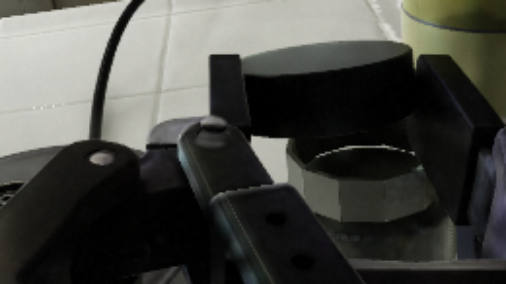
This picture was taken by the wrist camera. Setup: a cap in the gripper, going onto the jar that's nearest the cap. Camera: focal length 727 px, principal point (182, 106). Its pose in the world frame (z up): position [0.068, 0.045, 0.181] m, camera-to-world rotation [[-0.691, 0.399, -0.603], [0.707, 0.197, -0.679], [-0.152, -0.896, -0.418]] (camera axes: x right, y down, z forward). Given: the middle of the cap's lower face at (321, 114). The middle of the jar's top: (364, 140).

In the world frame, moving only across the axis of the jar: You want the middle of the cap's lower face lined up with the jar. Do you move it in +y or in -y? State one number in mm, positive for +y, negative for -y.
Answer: 6.5
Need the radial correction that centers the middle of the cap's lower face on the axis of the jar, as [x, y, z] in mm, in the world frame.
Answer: [-7.8, 6.5, 0.0]
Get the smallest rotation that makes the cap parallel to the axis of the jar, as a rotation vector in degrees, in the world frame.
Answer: [-9, 9, 0]
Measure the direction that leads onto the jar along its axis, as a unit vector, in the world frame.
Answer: [0.00, 0.00, -1.00]
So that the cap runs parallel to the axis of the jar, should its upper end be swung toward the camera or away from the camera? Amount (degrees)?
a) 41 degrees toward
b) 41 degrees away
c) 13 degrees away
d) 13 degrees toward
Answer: d
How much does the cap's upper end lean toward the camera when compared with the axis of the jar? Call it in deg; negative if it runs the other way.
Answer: -13
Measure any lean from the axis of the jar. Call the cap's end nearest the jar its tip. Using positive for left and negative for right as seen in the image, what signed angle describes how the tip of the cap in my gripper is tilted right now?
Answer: -2°
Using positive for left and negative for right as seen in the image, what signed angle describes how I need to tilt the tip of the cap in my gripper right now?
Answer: 2°
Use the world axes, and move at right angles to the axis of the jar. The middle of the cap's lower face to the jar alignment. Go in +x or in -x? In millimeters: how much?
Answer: -x, 7.8 mm
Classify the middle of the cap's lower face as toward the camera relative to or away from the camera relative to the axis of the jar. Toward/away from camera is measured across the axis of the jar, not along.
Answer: toward
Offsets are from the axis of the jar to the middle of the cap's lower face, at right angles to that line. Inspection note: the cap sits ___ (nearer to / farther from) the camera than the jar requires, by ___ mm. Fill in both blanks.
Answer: Nearer to, 2.7 mm
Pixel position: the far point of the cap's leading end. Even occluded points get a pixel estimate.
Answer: (322, 94)
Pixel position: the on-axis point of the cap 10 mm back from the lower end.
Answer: (316, 73)
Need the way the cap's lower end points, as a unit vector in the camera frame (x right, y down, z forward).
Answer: [0.14, 0.97, 0.21]
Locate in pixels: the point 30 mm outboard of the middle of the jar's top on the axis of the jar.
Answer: (357, 26)
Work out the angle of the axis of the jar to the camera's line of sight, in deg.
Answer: 61 degrees
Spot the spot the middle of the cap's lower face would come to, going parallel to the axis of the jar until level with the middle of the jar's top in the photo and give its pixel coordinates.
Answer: (323, 147)
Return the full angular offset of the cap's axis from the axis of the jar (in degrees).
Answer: 13 degrees
